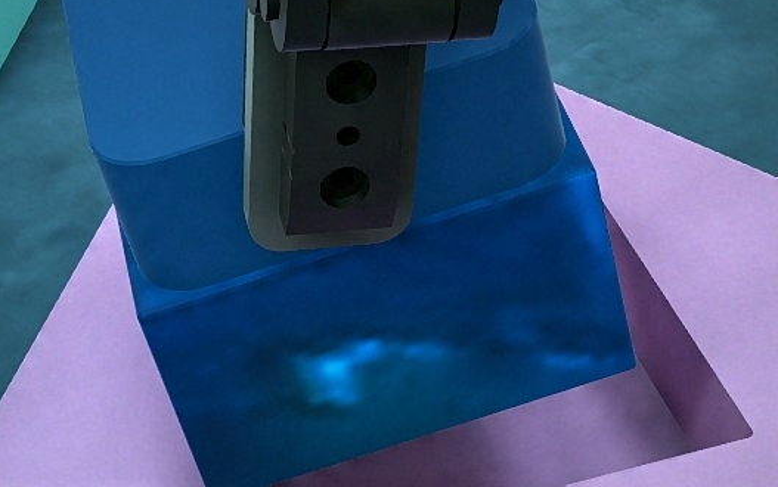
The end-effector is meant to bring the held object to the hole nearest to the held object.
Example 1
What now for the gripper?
Swing the held object's tail end 8 degrees right and 3 degrees to the far side, pivoting on its bottom. Twist it 4 degrees counterclockwise, as seen from its tail end. Move the held object 11.0 mm right and 5.2 mm to the near side. Then guide it straight in.
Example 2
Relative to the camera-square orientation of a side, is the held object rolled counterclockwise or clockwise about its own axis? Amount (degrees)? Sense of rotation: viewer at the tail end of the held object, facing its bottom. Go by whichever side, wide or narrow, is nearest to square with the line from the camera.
1 degree counterclockwise
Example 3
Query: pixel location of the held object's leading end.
[377, 297]
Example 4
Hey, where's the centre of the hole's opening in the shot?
[452, 348]
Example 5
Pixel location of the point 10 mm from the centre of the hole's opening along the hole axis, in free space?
[448, 298]
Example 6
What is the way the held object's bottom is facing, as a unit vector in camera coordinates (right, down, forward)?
[0.24, 0.75, 0.61]
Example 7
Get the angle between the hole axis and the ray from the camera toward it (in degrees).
50
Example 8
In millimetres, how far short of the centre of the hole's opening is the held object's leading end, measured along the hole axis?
7.4 mm
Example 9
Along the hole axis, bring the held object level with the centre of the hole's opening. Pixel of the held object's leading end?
[381, 333]
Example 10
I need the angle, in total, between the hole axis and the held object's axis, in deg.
9
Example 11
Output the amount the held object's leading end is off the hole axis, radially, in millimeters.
12.2
